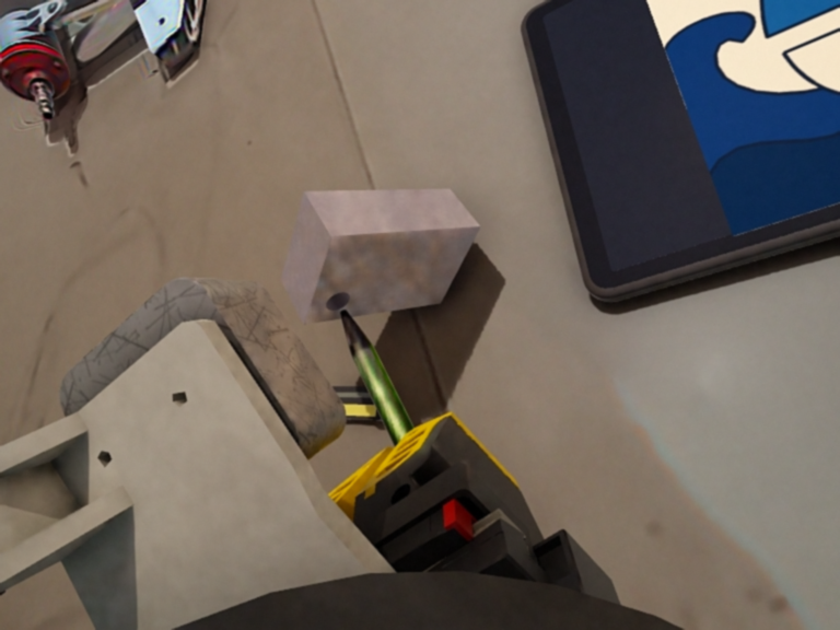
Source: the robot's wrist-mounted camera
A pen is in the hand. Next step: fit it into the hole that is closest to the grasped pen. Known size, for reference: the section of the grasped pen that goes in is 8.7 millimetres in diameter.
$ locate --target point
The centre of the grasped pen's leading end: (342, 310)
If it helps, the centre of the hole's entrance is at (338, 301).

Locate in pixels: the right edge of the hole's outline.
(349, 295)

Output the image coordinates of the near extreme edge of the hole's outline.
(334, 294)

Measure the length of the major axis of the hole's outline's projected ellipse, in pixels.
26

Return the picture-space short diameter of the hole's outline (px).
15

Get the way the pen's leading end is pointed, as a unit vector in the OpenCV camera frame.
[-0.44, -0.77, 0.46]

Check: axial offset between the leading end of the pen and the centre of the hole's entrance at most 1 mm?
No

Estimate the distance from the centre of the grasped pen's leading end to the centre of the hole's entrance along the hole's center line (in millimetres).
4.7

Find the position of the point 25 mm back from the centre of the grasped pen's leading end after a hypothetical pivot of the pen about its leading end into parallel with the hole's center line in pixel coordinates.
(368, 355)

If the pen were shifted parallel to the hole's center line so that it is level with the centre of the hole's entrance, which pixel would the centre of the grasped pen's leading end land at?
(337, 302)

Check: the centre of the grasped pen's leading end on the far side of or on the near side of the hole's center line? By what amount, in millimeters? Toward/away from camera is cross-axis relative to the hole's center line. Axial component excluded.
0.2 mm to the far side

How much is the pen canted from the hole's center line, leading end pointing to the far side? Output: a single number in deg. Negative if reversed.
-3

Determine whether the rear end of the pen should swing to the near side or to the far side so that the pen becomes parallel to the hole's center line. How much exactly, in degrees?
3° to the near side

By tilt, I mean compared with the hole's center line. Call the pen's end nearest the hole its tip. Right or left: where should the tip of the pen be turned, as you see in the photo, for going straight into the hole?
left

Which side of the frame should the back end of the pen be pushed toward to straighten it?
Right
